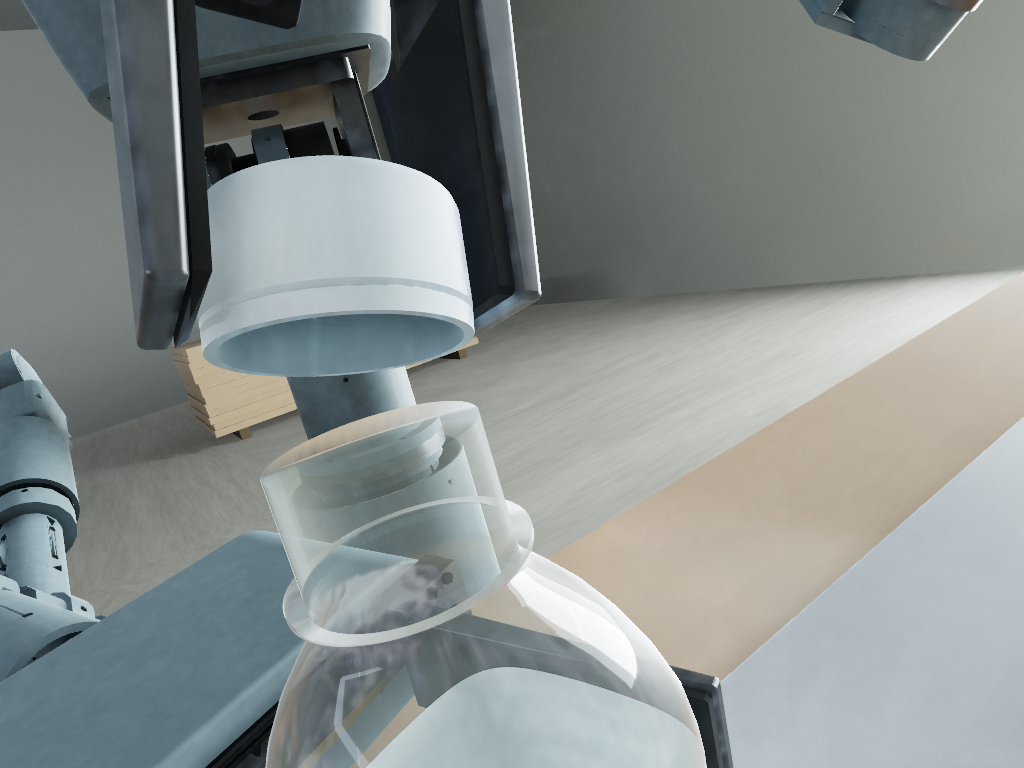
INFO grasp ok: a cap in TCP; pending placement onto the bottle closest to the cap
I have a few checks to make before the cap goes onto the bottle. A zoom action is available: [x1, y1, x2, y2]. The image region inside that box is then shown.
[90, 100, 610, 620]
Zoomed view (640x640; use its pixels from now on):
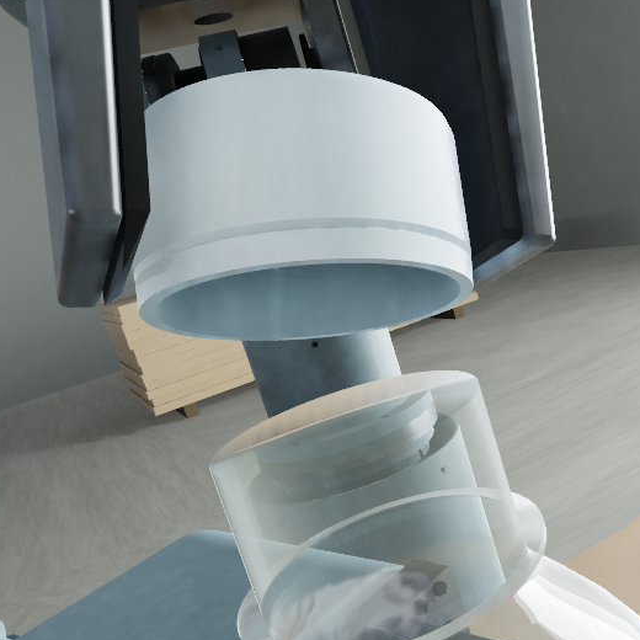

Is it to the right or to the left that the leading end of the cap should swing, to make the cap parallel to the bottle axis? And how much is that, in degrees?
Right, 12 deg

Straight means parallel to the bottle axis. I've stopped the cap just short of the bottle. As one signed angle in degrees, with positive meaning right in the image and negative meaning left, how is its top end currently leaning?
12°

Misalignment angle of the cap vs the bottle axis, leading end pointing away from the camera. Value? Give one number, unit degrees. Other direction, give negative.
-20

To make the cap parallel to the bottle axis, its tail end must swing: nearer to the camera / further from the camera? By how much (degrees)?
Nearer, 20 deg

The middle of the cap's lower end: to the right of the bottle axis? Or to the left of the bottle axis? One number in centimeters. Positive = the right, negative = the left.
0.0
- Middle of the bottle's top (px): [347, 418]
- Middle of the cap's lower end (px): [315, 306]
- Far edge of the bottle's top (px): [339, 390]
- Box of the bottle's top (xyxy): [212, 370, 478, 480]
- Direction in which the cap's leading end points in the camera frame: [0.14, 0.98, -0.16]
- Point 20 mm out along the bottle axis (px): [295, 258]
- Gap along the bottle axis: 1.4 cm
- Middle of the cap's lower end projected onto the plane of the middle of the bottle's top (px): [351, 417]
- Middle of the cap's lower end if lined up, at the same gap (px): [311, 307]
